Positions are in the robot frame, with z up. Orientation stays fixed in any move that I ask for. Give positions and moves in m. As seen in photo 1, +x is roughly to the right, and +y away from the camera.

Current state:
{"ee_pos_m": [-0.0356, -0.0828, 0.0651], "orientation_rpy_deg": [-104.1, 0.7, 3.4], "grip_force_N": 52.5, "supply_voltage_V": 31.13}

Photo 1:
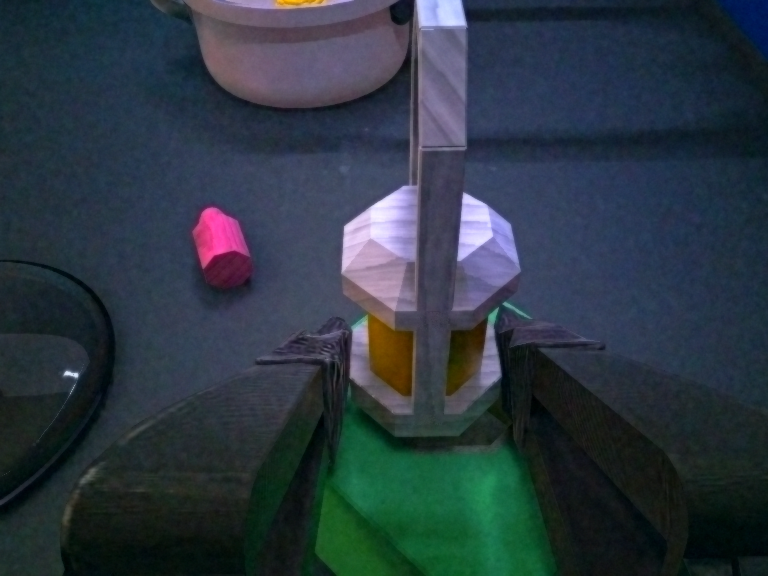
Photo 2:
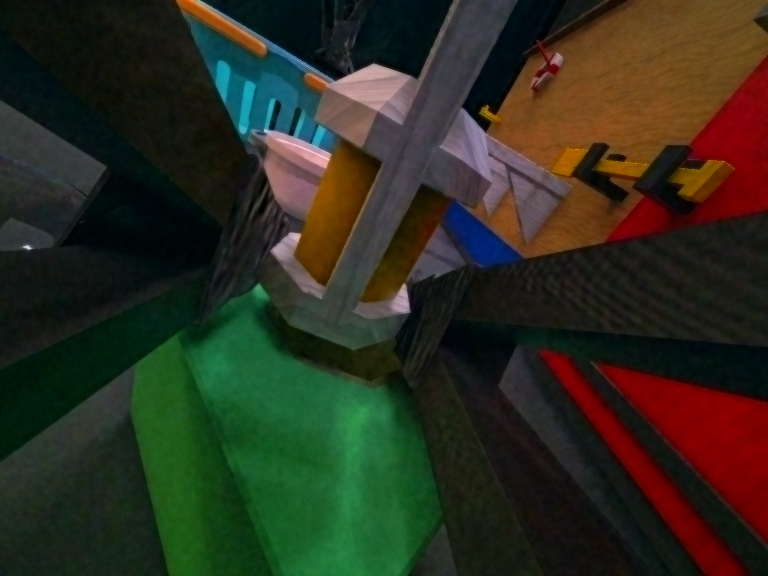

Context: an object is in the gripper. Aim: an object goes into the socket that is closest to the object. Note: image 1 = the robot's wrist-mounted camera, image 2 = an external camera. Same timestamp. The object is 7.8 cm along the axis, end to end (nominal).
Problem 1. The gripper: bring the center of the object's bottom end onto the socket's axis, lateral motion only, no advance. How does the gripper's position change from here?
[0.0058, 0.0065, 0.0000]
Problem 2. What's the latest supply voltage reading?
31.13 V
